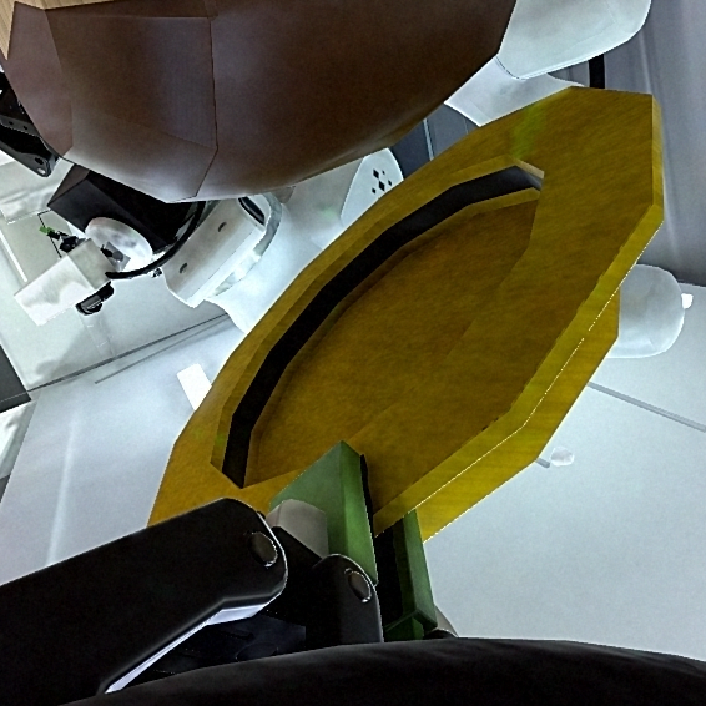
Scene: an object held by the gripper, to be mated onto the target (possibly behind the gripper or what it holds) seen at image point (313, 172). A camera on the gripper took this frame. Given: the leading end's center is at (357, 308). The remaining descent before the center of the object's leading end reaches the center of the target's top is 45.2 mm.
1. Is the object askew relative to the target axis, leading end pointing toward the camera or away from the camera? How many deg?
Toward, 4 degrees
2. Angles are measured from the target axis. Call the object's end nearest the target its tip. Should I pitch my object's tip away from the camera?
Yes.
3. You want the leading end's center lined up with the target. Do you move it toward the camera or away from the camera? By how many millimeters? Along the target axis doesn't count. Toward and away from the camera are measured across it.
Unclear from this view: probably between 18.0 mm toward and 7.0 mm away. A closer look or another angle would help.
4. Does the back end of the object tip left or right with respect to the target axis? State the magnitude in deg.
Right, 25 degrees
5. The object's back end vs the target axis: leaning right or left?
Right
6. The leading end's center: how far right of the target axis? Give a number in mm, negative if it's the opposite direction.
-0.7
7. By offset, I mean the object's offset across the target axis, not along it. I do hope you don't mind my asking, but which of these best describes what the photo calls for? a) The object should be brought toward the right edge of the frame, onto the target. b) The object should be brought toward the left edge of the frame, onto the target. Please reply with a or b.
a
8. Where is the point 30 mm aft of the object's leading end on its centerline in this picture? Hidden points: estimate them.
(416, 366)
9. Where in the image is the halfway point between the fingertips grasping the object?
(339, 492)
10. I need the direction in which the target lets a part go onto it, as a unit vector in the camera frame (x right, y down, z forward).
[-0.32, -0.89, -0.34]
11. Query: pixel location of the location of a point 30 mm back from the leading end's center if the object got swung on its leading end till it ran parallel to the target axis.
(384, 387)
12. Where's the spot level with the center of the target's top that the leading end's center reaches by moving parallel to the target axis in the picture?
(311, 173)
